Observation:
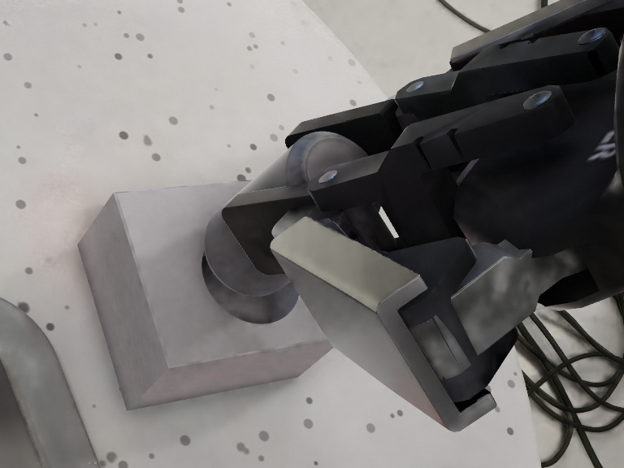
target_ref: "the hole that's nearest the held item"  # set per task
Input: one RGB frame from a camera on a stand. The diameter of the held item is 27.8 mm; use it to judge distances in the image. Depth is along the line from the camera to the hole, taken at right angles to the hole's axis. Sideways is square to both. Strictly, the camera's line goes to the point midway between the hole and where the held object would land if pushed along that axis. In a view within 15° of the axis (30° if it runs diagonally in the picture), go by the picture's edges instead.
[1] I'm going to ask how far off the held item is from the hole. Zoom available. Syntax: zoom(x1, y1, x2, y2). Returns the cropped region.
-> zoom(150, 140, 360, 350)
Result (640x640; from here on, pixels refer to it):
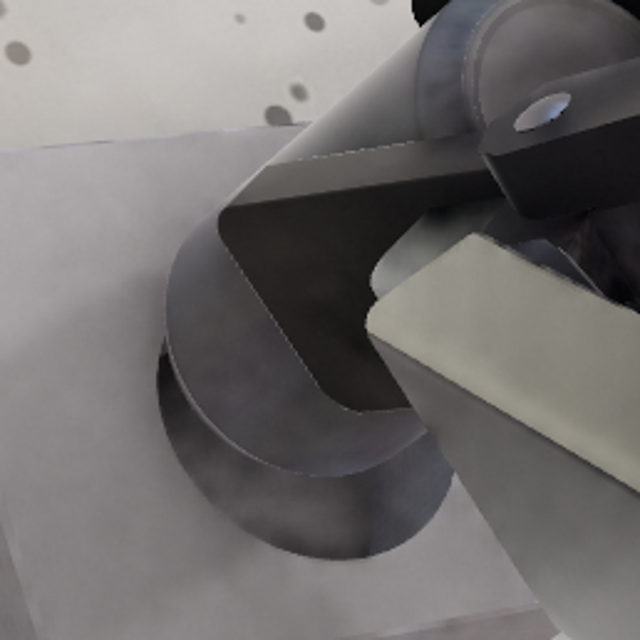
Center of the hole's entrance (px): [309, 409]
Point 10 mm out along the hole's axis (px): [355, 362]
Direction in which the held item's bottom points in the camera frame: [-0.49, 0.37, 0.79]
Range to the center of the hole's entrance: 36.0 cm
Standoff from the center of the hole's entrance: 3 mm
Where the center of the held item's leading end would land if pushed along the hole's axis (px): [270, 362]
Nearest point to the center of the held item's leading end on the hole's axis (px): [322, 396]
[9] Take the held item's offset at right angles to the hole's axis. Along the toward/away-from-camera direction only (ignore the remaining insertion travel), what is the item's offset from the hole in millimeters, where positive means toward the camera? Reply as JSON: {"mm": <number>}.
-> {"mm": -1}
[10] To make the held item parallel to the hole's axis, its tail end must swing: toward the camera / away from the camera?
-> Away
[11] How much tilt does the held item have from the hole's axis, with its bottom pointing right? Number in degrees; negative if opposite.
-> -5.0
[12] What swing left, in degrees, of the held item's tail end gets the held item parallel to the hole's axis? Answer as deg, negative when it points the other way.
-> 5.0
